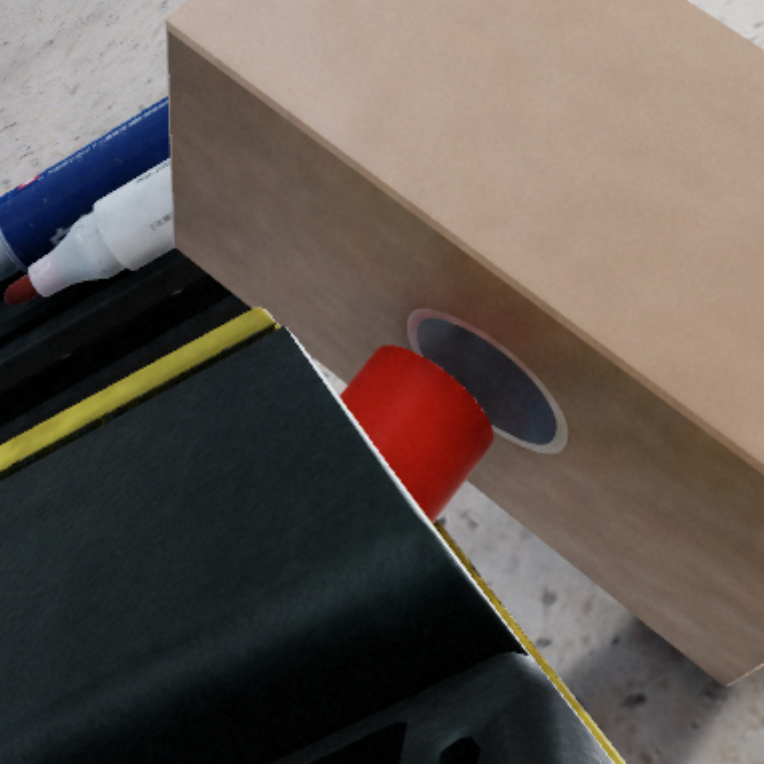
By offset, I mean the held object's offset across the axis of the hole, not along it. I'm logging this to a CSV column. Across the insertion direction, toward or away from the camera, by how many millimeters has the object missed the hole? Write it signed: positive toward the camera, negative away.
-3
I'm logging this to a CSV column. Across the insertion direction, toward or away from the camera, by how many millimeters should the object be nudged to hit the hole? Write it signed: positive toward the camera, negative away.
3
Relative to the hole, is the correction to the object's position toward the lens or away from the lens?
Toward the lens
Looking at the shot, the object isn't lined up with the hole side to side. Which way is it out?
Left
